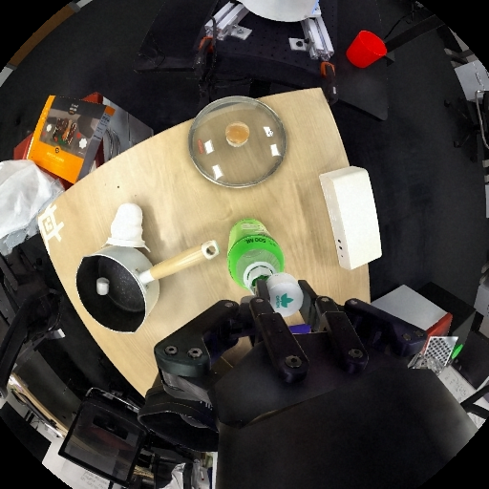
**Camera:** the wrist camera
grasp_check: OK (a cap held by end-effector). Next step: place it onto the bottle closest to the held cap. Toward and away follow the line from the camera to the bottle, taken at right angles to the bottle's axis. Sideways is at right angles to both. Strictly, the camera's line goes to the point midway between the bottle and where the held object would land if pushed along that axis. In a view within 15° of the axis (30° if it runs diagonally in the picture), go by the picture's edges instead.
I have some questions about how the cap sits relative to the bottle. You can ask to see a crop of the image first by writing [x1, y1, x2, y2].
[240, 240, 340, 340]
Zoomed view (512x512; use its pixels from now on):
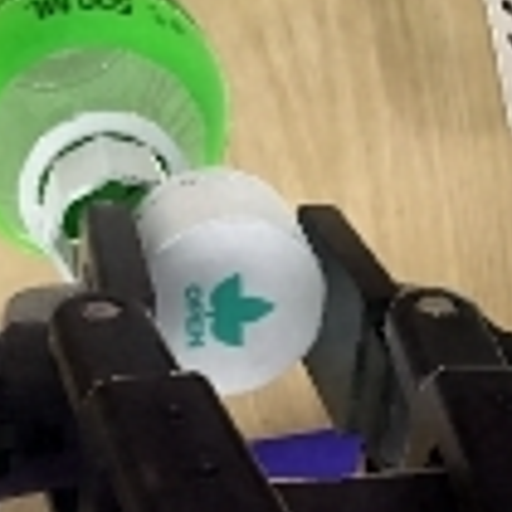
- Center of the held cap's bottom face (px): (208, 252)
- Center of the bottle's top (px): (117, 238)
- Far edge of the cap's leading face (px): (233, 326)
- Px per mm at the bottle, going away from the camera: 5.2
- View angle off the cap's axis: 27°
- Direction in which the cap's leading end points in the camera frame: [0.01, -0.22, 0.98]
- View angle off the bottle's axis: 27°
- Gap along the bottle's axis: 9 mm
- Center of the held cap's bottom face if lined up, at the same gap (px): (124, 263)
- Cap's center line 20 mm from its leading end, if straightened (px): (235, 313)
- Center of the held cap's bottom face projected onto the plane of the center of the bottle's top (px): (197, 228)
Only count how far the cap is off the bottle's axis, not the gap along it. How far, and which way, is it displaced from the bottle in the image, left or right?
13 mm right
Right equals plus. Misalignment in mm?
13 mm
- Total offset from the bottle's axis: 14 mm
